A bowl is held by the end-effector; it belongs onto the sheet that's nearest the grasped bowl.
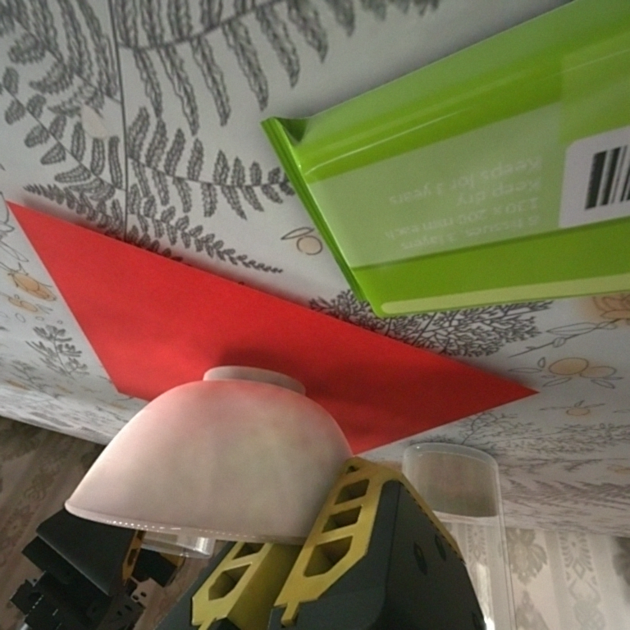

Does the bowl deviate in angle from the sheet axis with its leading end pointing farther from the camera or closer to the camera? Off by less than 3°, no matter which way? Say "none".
Closer

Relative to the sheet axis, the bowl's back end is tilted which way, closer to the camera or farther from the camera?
Farther

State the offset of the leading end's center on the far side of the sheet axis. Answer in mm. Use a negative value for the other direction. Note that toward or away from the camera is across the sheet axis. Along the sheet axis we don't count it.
-30.6

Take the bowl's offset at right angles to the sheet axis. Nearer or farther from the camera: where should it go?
farther

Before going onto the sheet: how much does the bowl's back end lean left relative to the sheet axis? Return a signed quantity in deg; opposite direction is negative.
-7

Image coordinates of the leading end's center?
(256, 383)

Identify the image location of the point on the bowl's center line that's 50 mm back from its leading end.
(234, 497)

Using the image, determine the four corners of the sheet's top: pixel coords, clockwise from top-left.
(3, 197), (542, 392), (346, 458), (118, 392)

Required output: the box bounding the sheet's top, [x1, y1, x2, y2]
[3, 197, 542, 458]

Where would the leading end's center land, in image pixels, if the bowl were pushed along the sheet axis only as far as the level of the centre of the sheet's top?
(259, 371)
